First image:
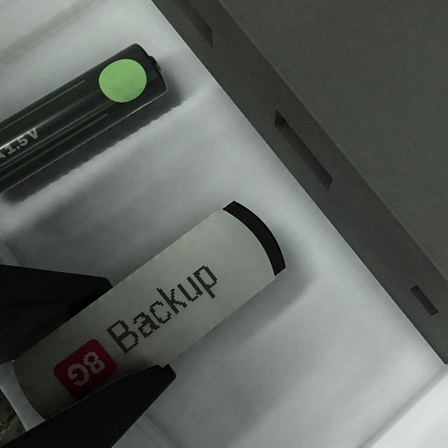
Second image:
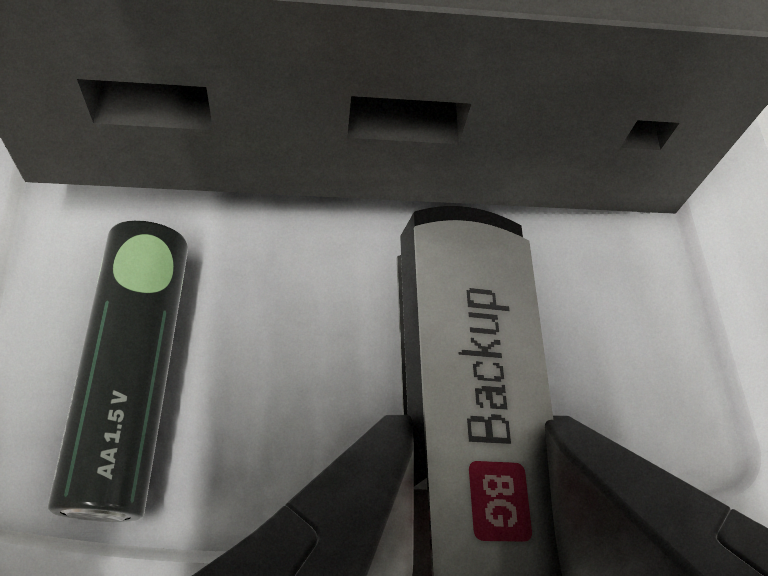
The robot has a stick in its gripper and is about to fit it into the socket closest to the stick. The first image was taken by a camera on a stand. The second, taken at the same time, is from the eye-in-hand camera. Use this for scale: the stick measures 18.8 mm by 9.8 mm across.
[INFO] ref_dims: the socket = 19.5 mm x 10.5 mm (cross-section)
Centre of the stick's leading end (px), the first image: [266, 229]
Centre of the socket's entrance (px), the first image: [302, 151]
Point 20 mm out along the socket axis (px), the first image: [228, 204]
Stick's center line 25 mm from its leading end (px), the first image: [171, 302]
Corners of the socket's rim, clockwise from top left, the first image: [276, 108], [333, 178], [328, 191], [274, 124]
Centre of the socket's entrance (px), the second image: [407, 121]
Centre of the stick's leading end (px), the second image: [459, 219]
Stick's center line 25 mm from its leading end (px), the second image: [472, 364]
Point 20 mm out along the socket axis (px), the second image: [411, 223]
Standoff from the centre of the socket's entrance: 16 mm
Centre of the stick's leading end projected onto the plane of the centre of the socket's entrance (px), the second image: [453, 137]
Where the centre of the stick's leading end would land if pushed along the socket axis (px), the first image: [325, 184]
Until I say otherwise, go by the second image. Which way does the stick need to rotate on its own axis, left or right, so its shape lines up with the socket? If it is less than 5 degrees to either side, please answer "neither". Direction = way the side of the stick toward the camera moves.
Left
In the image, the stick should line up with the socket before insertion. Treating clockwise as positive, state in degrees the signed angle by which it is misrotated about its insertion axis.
+10°
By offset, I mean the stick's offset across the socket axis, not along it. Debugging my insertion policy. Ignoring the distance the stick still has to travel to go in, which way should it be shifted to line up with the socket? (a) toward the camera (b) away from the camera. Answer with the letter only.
a
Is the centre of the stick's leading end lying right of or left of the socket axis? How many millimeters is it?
8 mm right
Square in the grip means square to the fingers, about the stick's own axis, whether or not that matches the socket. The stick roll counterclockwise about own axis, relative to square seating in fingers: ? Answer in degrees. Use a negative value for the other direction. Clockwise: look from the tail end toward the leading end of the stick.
-17
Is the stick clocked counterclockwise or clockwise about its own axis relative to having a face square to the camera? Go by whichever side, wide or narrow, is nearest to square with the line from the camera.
Clockwise
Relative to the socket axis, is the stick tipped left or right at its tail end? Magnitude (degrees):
1 degree right
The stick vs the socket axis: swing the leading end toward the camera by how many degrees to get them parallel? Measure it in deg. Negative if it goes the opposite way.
0
